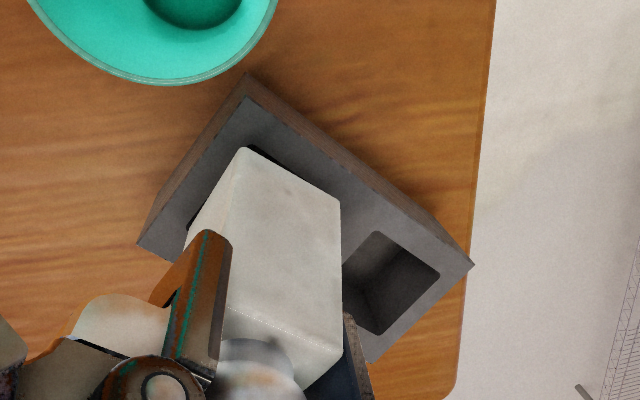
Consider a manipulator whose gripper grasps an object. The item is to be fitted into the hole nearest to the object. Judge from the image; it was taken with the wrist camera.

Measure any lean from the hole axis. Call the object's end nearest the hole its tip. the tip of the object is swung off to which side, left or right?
right
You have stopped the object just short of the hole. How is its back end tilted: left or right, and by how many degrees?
Left, 7°
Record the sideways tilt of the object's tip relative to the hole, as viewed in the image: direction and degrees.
Right, 7°
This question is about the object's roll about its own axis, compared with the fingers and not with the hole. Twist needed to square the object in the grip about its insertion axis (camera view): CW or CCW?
CW
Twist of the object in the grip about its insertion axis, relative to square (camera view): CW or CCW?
CCW
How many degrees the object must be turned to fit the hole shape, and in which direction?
6° clockwise
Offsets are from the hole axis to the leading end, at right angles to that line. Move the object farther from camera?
Yes
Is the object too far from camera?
No
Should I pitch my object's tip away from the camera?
Yes.
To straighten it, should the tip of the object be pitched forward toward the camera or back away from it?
The tip should be pitched back away from the camera.
